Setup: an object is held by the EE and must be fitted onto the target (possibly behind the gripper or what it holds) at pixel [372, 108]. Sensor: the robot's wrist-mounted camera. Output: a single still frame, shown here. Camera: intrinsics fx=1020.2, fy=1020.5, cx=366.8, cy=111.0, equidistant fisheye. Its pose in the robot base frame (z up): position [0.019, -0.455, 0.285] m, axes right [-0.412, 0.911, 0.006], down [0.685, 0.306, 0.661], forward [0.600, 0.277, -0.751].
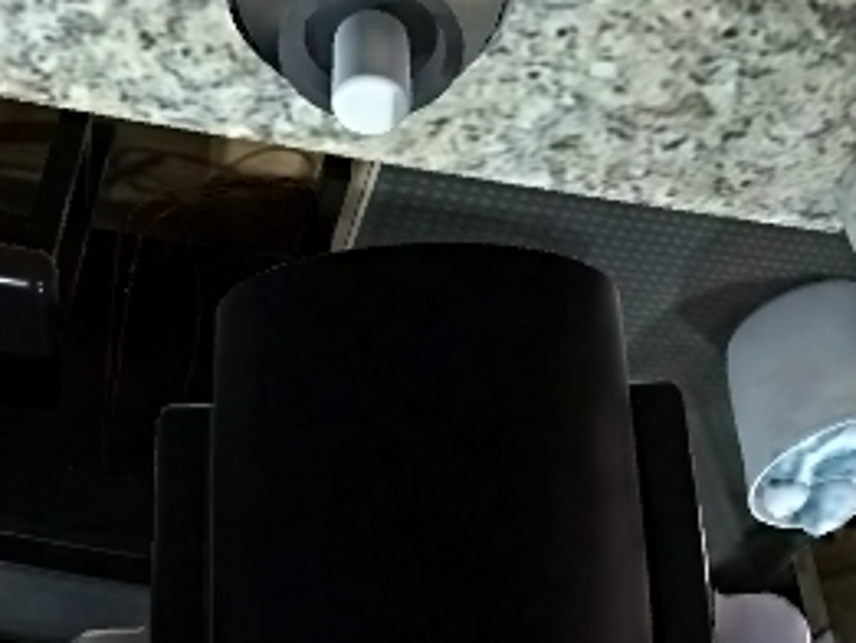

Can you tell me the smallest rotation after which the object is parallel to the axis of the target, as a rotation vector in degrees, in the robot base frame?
[9, -17, 0]
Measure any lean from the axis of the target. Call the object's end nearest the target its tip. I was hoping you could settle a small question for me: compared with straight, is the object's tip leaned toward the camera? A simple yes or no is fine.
Yes
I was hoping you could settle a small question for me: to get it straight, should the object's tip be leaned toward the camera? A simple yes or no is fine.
No
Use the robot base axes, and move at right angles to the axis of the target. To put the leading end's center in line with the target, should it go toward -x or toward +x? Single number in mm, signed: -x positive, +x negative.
1.1
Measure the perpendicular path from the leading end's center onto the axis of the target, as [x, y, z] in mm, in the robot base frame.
[-1.1, -6.6, 0.0]
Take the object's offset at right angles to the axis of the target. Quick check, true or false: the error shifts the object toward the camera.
False
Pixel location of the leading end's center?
(417, 317)
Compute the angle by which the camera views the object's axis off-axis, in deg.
72 deg
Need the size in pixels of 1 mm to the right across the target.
6.7
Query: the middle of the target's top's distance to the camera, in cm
15.3 cm
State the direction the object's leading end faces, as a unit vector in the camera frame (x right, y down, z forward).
[-0.02, -0.87, 0.49]
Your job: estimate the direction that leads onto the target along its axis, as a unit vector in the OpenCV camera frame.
[-0.01, -0.66, 0.75]
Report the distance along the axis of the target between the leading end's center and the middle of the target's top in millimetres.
36.1 mm
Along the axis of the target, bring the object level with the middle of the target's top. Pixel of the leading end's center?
(408, 127)
